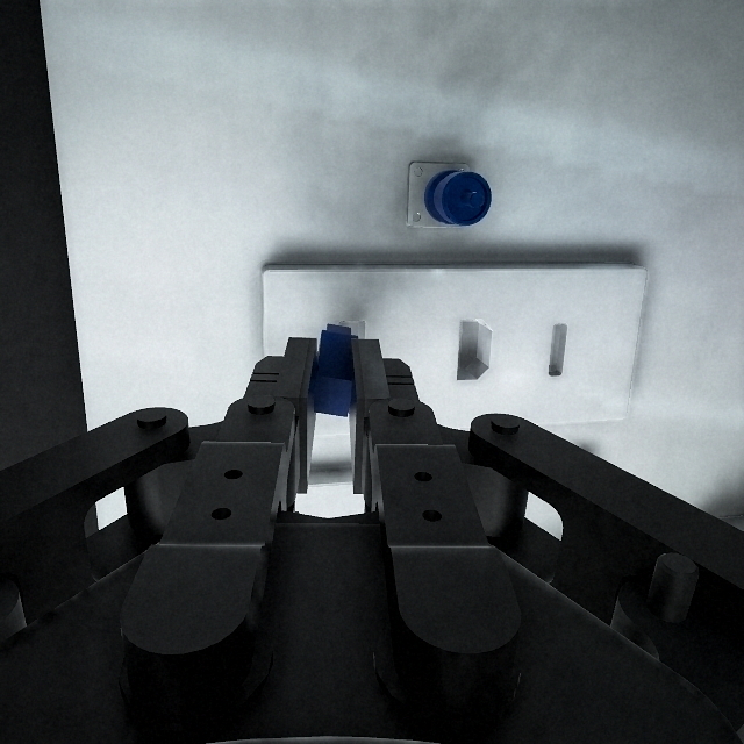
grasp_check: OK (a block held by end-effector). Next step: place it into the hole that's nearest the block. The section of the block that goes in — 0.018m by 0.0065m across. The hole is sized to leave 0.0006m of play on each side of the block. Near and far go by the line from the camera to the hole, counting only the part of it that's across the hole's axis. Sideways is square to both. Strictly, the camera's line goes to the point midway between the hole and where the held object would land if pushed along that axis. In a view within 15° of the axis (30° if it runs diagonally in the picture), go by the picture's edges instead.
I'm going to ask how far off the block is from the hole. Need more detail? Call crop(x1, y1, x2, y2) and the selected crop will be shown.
crop(270, 260, 420, 410)
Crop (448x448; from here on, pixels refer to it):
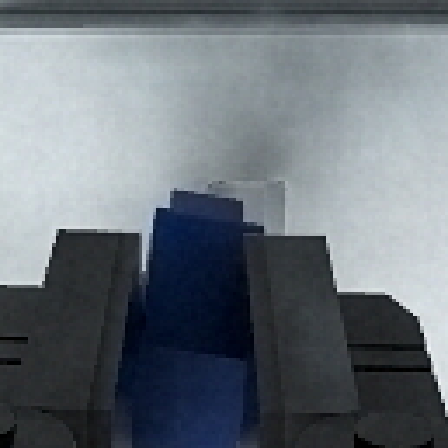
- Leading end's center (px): (190, 287)
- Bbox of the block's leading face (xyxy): [139, 188, 243, 381]
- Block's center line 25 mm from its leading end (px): (187, 401)
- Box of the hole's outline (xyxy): [206, 181, 286, 379]
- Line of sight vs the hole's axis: 18°
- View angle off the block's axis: 21°
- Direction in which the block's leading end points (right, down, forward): [-0.04, -0.39, 0.92]
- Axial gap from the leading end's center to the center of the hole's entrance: 8.6 mm
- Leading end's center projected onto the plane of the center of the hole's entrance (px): (177, 262)
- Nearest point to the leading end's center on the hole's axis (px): (261, 306)
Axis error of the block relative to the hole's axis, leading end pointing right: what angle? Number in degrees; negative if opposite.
11
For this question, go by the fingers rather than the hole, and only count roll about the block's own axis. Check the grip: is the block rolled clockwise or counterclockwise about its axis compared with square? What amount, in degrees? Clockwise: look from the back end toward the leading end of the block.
Clockwise, 9°
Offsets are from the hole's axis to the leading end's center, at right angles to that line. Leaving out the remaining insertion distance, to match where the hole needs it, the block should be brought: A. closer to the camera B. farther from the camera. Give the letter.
B
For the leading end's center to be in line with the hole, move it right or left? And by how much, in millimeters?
Right, 4.7 mm
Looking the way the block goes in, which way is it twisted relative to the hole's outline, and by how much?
Clockwise, 9°
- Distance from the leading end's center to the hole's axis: 6.9 mm
